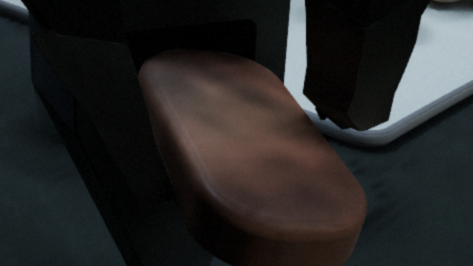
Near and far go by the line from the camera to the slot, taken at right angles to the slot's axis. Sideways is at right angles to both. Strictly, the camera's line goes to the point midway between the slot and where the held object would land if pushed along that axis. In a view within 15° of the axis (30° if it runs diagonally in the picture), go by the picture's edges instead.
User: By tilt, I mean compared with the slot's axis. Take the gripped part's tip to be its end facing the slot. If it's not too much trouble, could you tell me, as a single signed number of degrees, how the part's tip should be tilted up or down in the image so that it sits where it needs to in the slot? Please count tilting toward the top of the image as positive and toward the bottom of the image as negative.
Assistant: -11°
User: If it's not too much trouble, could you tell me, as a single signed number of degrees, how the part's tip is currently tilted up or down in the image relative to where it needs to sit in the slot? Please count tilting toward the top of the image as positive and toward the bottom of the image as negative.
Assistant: +11°
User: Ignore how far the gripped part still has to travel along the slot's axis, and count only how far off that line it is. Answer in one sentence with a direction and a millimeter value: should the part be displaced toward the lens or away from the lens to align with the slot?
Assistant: It should be displaced 2 mm toward the lens.
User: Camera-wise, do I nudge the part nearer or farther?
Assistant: nearer
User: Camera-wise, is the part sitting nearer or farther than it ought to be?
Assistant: farther
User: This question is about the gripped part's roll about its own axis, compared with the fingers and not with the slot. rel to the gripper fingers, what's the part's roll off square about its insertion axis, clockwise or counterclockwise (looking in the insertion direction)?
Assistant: clockwise
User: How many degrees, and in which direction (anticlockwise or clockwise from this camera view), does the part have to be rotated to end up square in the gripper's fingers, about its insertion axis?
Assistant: 16°, anticlockwise
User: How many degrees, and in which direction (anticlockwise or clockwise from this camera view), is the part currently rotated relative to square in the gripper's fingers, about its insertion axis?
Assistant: 16°, clockwise
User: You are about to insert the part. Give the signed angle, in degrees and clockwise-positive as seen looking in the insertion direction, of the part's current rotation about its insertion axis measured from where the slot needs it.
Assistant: +7°
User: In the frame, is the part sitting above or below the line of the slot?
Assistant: Below
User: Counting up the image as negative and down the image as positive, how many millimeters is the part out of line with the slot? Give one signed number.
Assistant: +2 mm
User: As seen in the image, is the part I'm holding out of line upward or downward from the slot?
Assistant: downward
